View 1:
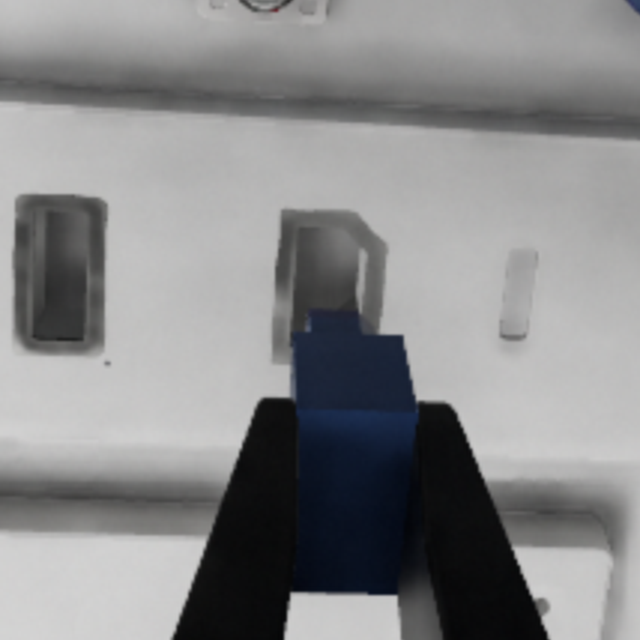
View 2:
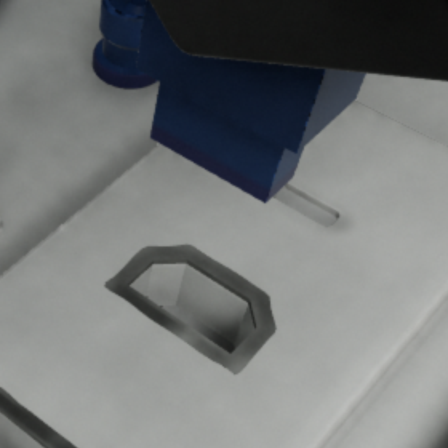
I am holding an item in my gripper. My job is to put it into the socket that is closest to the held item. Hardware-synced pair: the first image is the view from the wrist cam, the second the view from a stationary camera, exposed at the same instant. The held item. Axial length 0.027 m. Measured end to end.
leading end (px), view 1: (337, 373)
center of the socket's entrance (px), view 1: (329, 289)
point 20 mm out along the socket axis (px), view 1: (334, 357)
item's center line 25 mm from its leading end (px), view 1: (349, 494)
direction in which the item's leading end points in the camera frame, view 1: [-0.08, -0.28, 0.96]
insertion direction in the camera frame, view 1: [-0.07, -0.28, 0.96]
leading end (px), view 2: (224, 152)
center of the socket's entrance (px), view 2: (197, 298)
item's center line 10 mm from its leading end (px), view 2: (242, 85)
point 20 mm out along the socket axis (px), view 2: (224, 201)
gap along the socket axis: 27 mm
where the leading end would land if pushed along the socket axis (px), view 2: (188, 293)
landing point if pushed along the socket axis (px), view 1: (328, 278)
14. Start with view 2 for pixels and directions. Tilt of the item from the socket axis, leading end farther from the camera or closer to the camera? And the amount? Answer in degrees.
0°
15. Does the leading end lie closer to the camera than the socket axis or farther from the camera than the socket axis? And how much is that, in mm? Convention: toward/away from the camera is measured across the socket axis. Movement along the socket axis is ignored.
farther, 1 mm
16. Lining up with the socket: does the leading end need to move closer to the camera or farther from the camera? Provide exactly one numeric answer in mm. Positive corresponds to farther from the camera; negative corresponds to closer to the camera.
-1
